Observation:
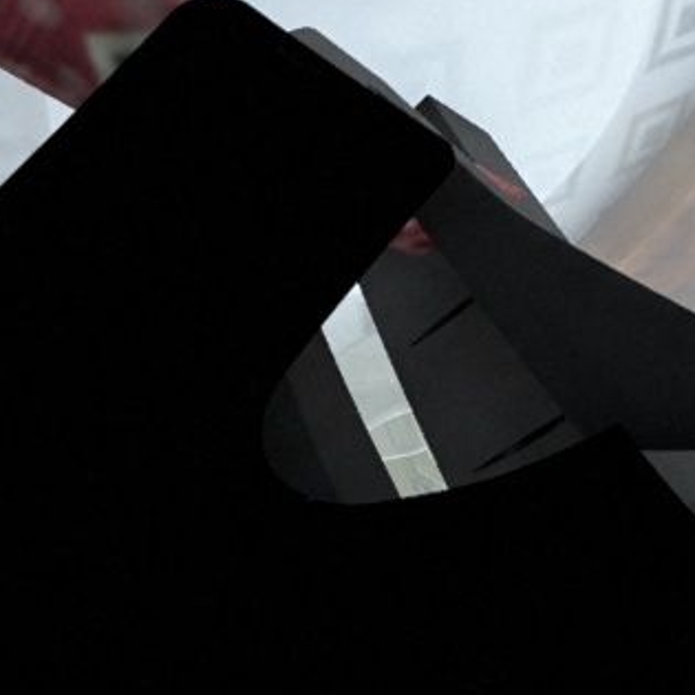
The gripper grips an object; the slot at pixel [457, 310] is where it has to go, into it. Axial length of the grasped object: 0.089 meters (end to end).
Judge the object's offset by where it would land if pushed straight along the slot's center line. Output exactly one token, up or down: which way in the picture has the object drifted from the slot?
up
